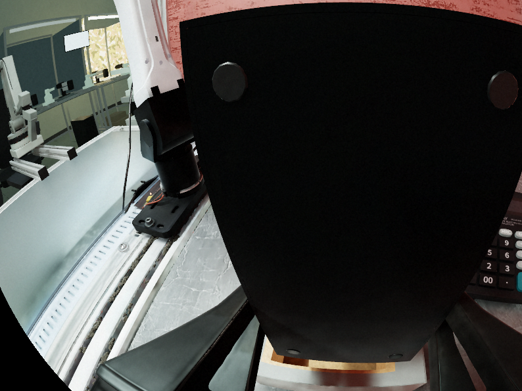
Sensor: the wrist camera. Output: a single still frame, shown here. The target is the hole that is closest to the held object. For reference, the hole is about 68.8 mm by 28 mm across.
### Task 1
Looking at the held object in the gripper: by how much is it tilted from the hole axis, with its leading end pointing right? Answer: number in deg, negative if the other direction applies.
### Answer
0

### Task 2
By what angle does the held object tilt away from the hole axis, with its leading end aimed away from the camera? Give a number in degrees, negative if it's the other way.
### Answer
-1

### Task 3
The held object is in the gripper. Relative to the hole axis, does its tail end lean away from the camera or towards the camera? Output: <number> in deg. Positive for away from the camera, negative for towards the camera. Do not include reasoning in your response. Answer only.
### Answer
1

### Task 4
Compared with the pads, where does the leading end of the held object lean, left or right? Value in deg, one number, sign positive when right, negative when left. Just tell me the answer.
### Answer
-1

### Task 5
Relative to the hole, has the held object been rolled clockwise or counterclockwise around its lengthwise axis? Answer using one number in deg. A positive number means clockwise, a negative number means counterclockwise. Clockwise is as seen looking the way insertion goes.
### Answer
0

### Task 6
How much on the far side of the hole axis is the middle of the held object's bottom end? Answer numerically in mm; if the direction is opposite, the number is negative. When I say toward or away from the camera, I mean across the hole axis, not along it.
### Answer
-3.6
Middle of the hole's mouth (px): (329, 349)
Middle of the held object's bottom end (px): (345, 341)
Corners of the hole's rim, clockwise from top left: (279, 324), (384, 331), (385, 369), (270, 361)
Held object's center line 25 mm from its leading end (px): (347, 323)
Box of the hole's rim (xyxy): [270, 324, 385, 369]
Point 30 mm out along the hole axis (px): (329, 333)
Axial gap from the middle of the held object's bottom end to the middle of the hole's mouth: 28.3 mm
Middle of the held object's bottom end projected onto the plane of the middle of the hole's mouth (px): (343, 354)
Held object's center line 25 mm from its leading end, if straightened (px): (347, 324)
